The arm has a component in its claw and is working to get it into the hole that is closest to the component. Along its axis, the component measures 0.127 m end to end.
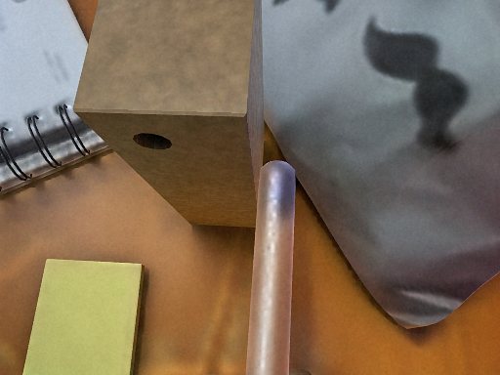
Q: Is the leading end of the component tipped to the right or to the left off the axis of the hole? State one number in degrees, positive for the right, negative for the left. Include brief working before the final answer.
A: Leading end at [278, 164]
30 mm back along its center line: [269, 324]
If it were straight, that would be at [272, 324]
The difference has a component of 1.9 px to the left
At about 5.62 px/mm, that's 1.9 / 5.62 = 0.3 mm
Its rear end leans asin(0.3 / 30) = 1° that way, so its leading end points to the right
So: +1
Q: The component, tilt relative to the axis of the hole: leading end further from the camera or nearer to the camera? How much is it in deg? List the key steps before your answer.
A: If it were straight, the component would be seen about 68° from end-on
It's seen about 69° from end-on
Its rear end leans 69 - 68 = 1° further from the camera, so its leading end points nearer to the camera
So: Nearer, 1 degree
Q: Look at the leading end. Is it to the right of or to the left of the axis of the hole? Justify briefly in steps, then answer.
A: Leading end at [278, 164], hole at [152, 141]
Gap along the axis ≈ 4.1 mm
Pushed straight in, it lands at [278, 145]
Its miss has a component of 125.7 px to the right
Scale that way ≈ 4.87 px/mm
Offset = 125.7 / 4.87 = 25.8 mm
So: Right
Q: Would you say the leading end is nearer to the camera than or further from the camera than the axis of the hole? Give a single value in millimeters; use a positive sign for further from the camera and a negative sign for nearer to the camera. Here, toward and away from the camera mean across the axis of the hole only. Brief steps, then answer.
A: Leading end at [278, 164], hole at [152, 141]
Gap along the axis ≈ 4.1 mm
Pushed straight in, it lands at [278, 145]
Its miss has a component of 9.8 px nearer to the camera
Scale that way ≈ 1.99 px/mm
Offset = 9.8 / 1.99 = 4.9 mm
So: -4.9
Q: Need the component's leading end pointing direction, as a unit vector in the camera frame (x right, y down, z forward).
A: [0.07, -0.95, 0.29]
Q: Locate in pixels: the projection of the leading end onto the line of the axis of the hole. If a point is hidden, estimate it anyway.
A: [149, 159]
